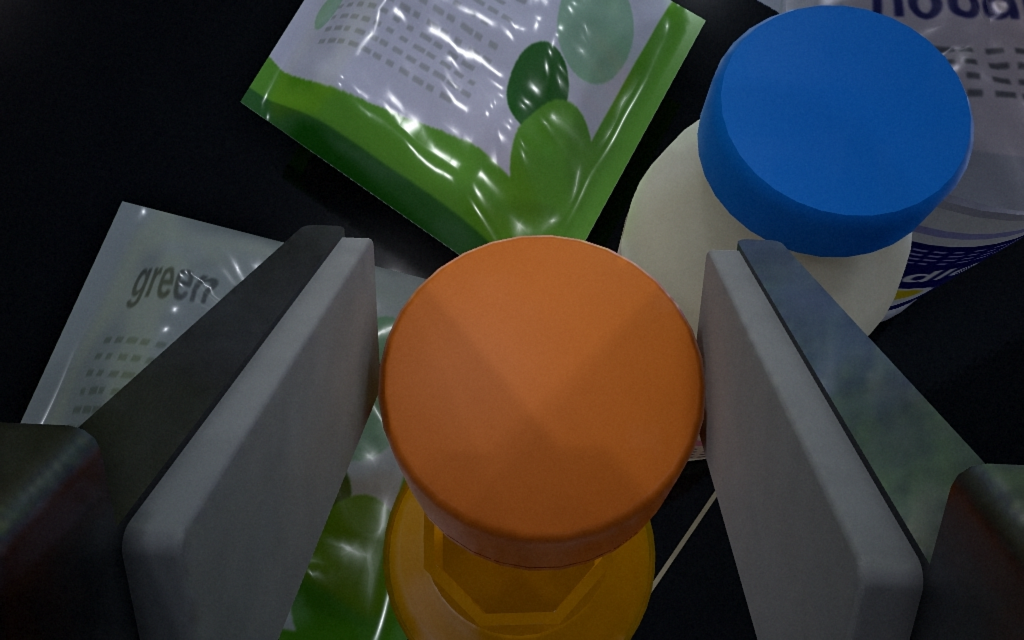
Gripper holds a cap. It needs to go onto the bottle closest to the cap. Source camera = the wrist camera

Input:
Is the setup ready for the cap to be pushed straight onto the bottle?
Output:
Not yet. Tilt the cap's top 4° down in the image, pivoting on its leading end. Shift the cap 3 mm left and 9 mm down in the image. Then slide it straight on.

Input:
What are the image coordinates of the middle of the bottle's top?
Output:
(516, 525)

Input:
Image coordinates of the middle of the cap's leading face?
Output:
(539, 426)

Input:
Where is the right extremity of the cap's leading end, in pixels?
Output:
(679, 426)

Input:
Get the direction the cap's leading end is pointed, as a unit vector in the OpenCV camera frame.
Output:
[0.02, 0.40, 0.92]

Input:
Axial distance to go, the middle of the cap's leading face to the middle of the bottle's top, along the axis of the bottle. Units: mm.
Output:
Can't tell exactly when looking along the axis: about 12 to 25 mm. A look from the side would settle it.

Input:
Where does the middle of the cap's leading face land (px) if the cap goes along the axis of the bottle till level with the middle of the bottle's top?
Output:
(536, 459)

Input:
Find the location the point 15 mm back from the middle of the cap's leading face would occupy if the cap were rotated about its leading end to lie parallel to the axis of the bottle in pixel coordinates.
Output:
(541, 392)

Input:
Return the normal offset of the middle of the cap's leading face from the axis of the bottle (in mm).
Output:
9 mm
